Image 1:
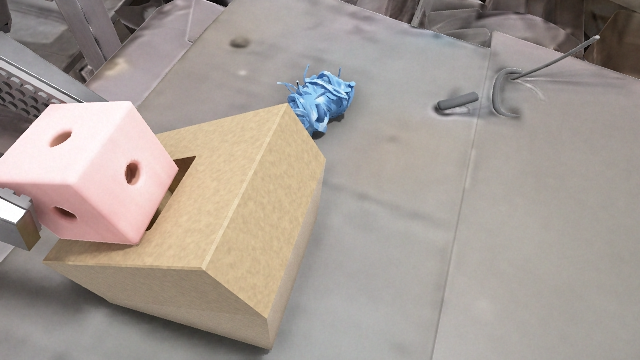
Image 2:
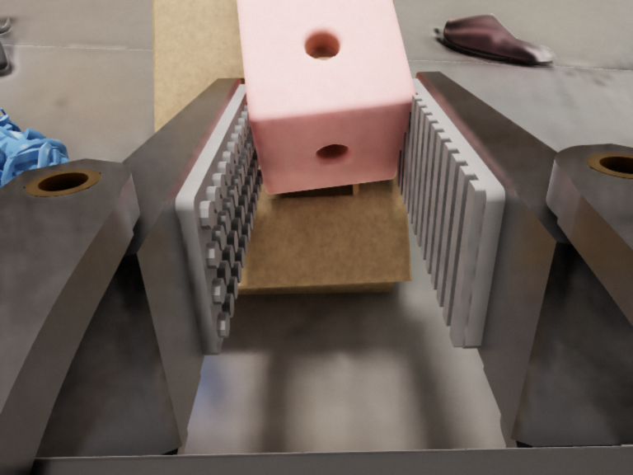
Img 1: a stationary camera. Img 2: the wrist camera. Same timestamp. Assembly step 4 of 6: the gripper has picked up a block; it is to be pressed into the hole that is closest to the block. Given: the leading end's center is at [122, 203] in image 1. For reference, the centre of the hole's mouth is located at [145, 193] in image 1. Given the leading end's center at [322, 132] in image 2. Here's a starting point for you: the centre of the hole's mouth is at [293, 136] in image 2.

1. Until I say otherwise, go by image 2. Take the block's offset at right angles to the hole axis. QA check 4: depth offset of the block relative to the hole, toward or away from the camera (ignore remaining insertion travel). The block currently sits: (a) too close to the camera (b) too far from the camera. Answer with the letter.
a

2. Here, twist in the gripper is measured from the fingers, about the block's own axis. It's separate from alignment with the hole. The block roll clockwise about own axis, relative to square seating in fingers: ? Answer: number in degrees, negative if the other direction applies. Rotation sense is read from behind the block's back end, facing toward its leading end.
-7

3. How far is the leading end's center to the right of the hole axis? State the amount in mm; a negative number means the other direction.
7.0

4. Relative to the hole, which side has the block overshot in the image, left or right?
Right

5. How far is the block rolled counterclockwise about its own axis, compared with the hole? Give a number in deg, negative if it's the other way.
5
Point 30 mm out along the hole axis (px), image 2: [286, 89]
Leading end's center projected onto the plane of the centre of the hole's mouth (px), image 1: [132, 210]
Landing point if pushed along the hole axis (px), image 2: [322, 138]
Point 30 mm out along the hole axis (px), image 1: [69, 130]

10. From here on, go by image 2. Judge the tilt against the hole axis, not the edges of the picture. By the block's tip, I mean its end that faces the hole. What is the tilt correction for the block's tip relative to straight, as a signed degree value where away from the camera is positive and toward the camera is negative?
+16°

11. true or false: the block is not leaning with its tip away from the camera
true
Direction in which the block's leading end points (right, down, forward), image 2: [0.01, 0.36, 0.93]
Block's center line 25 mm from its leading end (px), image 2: [322, 59]
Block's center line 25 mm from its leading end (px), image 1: [70, 148]
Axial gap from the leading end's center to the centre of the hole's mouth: 4.3 mm
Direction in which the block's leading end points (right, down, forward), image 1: [0.21, 0.64, 0.74]

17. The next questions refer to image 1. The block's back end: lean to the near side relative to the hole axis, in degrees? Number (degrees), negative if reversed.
15

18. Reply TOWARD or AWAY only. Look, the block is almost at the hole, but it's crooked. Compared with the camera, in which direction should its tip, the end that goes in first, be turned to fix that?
TOWARD
